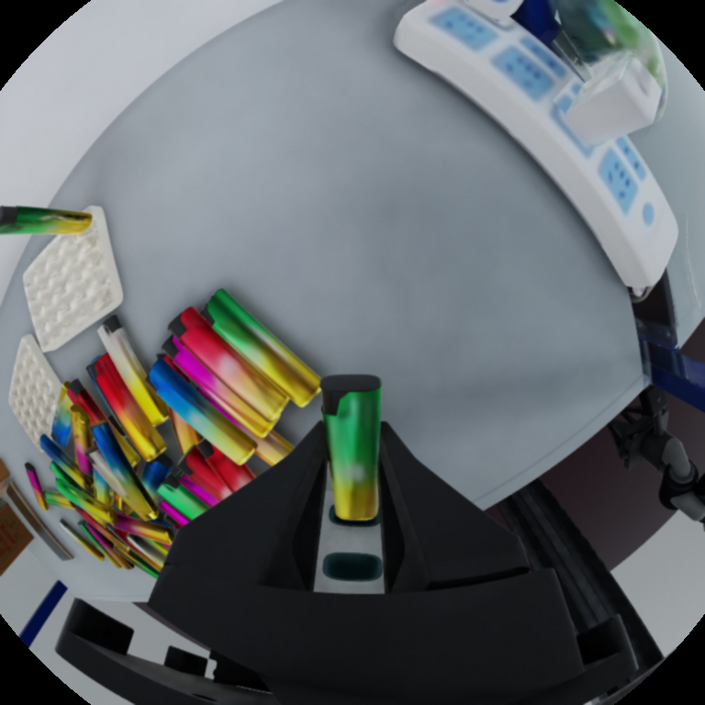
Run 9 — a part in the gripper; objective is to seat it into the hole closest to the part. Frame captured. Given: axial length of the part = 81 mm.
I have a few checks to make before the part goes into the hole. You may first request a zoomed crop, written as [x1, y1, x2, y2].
[270, 420, 440, 590]
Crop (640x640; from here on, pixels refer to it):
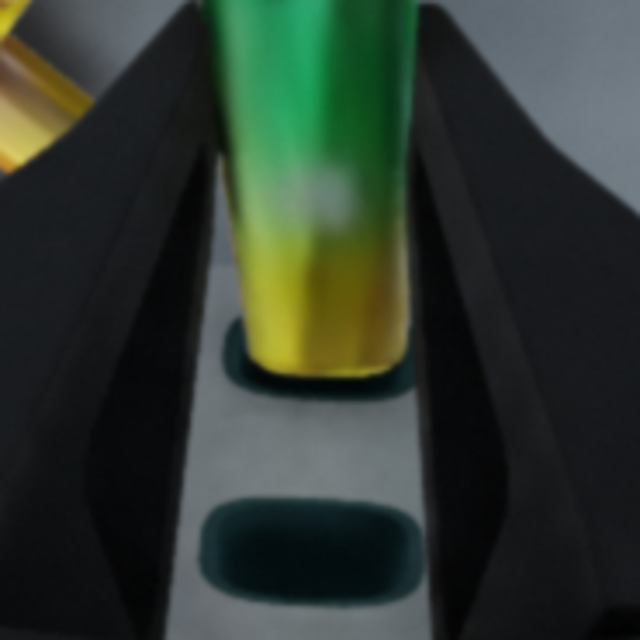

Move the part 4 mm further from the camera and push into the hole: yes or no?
No. Tilt the part's tail end 5 degrees to the right, pivoting on its leading end. Then make that move, and guide it straight in.

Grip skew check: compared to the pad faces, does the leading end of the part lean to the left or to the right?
right

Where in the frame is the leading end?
[327, 349]

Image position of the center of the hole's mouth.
[322, 354]

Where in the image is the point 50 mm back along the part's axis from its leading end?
[314, 98]

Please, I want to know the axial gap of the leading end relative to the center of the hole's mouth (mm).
8 mm

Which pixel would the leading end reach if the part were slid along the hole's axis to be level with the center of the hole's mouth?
[323, 379]
